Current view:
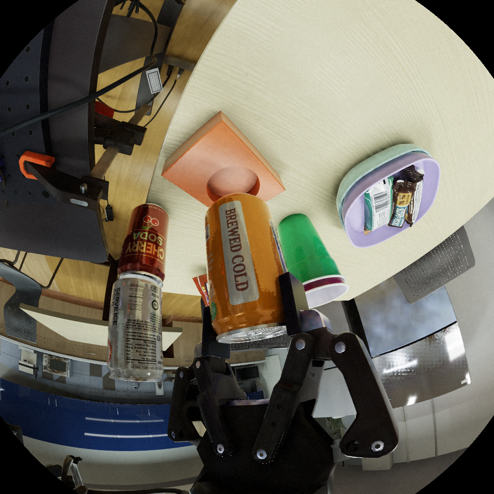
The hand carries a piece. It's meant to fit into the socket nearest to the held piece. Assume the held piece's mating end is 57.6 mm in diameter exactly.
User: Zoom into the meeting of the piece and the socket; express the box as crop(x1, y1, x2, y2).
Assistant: crop(110, 130, 380, 400)
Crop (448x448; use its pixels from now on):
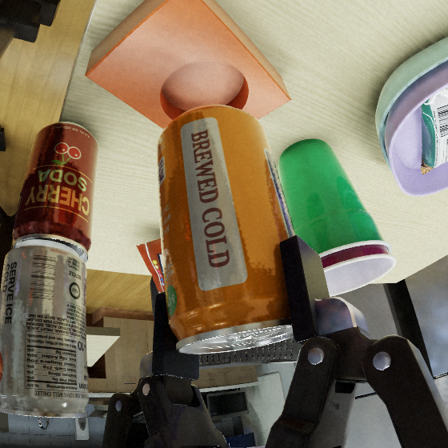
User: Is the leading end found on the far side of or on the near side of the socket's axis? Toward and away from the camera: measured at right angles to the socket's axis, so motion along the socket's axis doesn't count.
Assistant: near side
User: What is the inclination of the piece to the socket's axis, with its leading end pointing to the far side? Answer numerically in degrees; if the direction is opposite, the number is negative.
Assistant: -1
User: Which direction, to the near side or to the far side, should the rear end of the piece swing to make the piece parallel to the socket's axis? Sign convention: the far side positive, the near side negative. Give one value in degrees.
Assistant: -1
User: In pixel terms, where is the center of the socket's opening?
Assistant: (204, 96)
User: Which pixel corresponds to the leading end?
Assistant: (209, 135)
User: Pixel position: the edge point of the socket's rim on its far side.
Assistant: (209, 127)
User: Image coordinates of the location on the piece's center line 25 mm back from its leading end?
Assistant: (216, 173)
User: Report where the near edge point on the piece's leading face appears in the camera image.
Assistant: (204, 103)
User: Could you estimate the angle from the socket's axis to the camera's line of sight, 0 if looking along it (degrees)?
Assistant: 40
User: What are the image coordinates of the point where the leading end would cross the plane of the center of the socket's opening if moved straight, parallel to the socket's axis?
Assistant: (200, 80)
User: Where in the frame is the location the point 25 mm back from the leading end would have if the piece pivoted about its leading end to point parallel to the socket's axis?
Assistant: (215, 172)
